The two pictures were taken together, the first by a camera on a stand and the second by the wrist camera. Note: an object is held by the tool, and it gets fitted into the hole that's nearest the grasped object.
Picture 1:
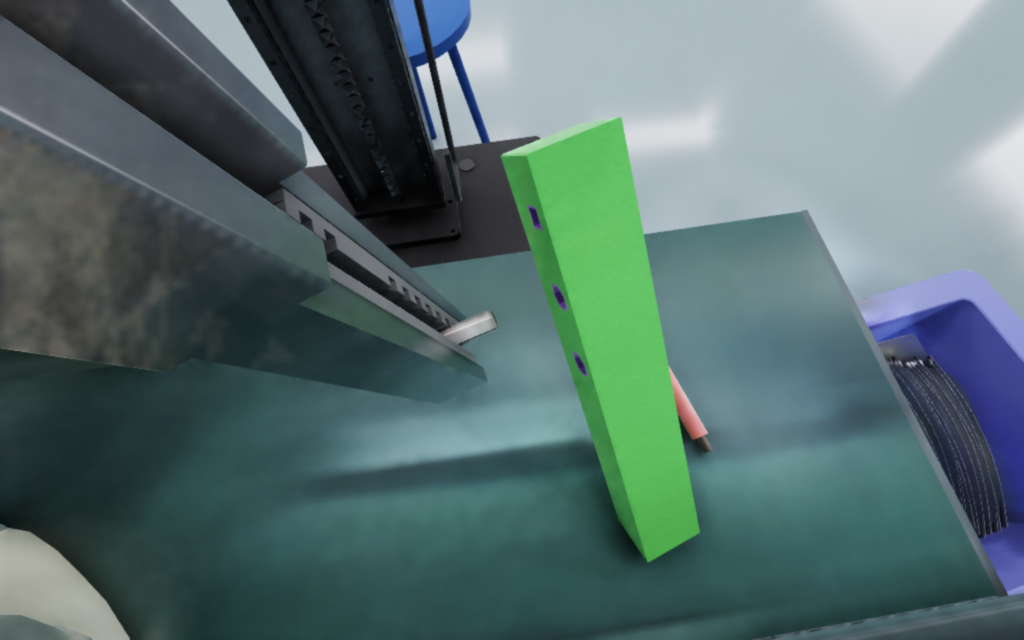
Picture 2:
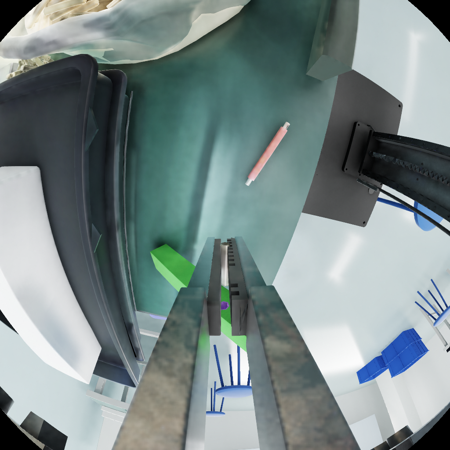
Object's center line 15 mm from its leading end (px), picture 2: (225, 256)
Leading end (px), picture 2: (225, 284)
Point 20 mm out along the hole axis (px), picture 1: (467, 339)
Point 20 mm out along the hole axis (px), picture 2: (218, 277)
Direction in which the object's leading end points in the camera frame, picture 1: [0.92, -0.39, -0.06]
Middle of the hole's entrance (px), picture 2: (223, 305)

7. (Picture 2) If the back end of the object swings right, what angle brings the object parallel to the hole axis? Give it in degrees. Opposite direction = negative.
-6.5

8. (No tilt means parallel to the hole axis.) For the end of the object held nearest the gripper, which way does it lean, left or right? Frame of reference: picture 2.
right
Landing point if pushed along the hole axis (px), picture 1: (552, 292)
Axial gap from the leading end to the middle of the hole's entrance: 13.2 mm
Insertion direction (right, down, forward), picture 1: [0.90, -0.41, 0.14]
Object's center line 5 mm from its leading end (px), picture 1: (472, 328)

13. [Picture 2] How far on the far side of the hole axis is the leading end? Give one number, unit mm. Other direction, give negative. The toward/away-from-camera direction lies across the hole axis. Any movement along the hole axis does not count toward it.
2.0

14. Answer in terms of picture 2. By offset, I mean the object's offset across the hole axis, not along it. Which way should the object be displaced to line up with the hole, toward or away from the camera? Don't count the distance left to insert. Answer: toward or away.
toward
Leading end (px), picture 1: (494, 318)
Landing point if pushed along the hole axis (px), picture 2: (228, 301)

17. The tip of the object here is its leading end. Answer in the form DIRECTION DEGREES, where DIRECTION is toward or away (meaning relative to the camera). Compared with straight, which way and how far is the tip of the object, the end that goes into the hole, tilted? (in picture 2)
toward 9.1

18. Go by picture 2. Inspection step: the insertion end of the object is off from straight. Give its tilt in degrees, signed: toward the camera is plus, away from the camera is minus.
9.1°
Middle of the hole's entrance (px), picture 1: (559, 297)
